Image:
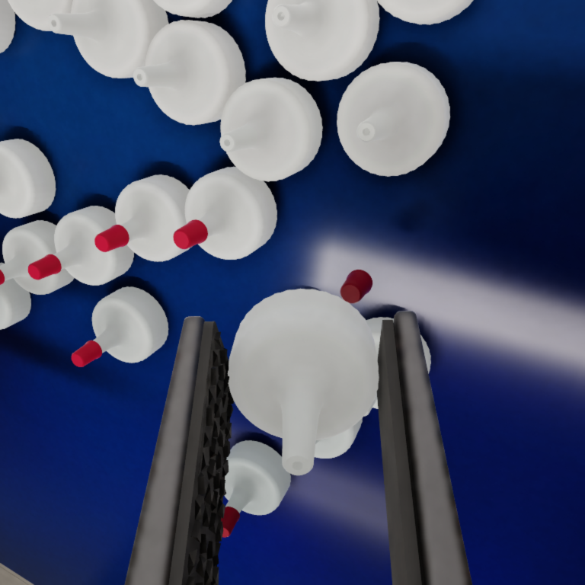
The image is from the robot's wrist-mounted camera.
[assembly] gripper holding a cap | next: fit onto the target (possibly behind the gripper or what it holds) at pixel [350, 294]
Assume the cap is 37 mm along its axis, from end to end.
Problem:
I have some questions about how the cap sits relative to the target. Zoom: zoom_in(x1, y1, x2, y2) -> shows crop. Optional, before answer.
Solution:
zoom_in(200, 210, 450, 460)
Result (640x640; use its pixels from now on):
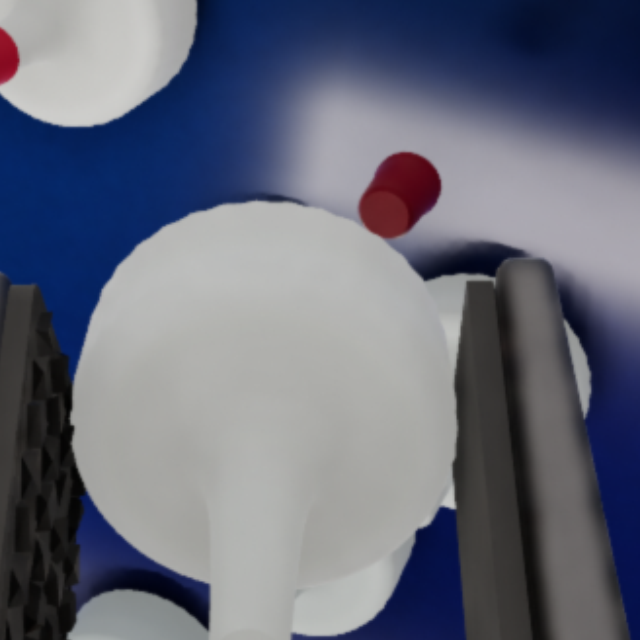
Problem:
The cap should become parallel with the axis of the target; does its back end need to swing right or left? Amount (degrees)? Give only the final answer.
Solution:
Left, 20°
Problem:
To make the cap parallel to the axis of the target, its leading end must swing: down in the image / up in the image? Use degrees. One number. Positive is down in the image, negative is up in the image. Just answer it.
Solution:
2
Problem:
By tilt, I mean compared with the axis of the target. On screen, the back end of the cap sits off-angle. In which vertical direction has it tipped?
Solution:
Down
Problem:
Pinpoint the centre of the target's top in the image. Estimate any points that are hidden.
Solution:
(384, 214)
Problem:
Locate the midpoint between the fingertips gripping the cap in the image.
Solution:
(259, 354)
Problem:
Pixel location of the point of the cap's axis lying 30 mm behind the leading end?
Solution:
(253, 580)
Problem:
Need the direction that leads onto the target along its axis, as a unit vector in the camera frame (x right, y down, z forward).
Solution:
[0.38, -0.38, 0.84]
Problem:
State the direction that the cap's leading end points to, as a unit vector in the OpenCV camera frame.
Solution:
[0.05, -0.43, 0.90]
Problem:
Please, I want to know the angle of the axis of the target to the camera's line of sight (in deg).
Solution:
28°
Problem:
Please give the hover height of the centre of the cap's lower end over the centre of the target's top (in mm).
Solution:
36.5 mm
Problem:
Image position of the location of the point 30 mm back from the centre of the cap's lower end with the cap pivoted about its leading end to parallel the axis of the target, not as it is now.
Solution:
(118, 551)
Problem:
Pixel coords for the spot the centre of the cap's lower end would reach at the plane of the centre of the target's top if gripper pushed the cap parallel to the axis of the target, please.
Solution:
(381, 212)
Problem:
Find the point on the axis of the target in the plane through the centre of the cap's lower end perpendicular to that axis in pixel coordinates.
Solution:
(269, 363)
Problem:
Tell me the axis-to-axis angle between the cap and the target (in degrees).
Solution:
20°
